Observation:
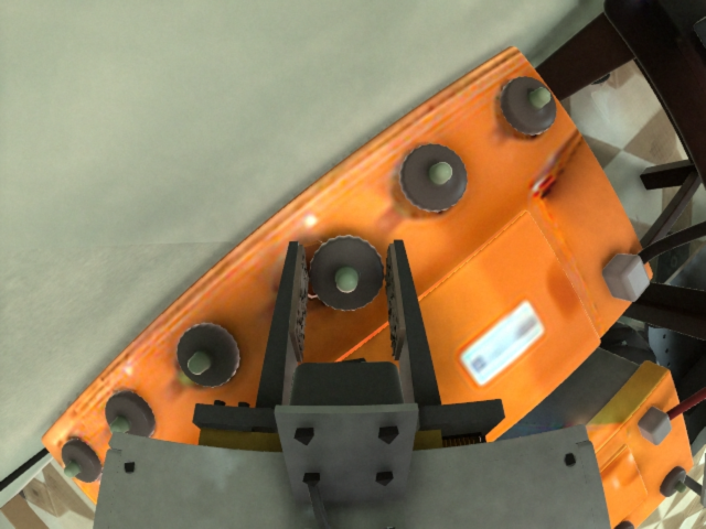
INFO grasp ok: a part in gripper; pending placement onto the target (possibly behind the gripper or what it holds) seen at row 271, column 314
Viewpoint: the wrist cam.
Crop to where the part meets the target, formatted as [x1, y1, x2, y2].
[260, 150, 490, 380]
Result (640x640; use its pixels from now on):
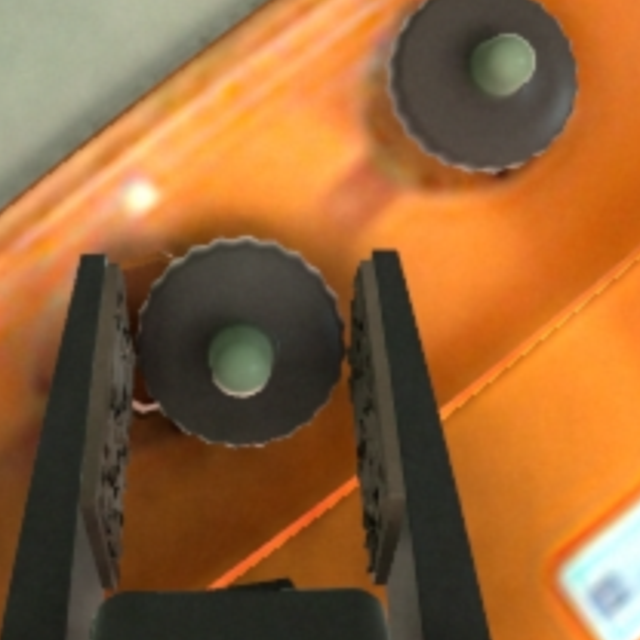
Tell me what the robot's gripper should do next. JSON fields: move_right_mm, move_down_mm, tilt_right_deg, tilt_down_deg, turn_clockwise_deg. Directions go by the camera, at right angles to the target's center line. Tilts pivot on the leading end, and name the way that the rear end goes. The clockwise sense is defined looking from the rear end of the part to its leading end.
{"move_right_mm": -16.1, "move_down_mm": 0.1, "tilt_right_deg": 1, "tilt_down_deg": -7, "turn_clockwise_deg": 0}
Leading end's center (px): (241, 337)
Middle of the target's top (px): (150, 336)
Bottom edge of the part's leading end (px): (241, 435)
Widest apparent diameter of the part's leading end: 206 px
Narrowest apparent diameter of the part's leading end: 199 px
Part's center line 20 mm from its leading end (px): (241, 364)
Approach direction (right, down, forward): [-0.04, -0.07, 1.00]
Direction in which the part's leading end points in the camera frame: [-0.02, -0.19, 0.98]
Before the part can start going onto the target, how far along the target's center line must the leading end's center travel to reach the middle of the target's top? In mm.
Unclear when looking along the axis: roughly 0 to 16 mm. A look from the side would settle it.
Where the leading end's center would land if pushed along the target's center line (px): (240, 335)
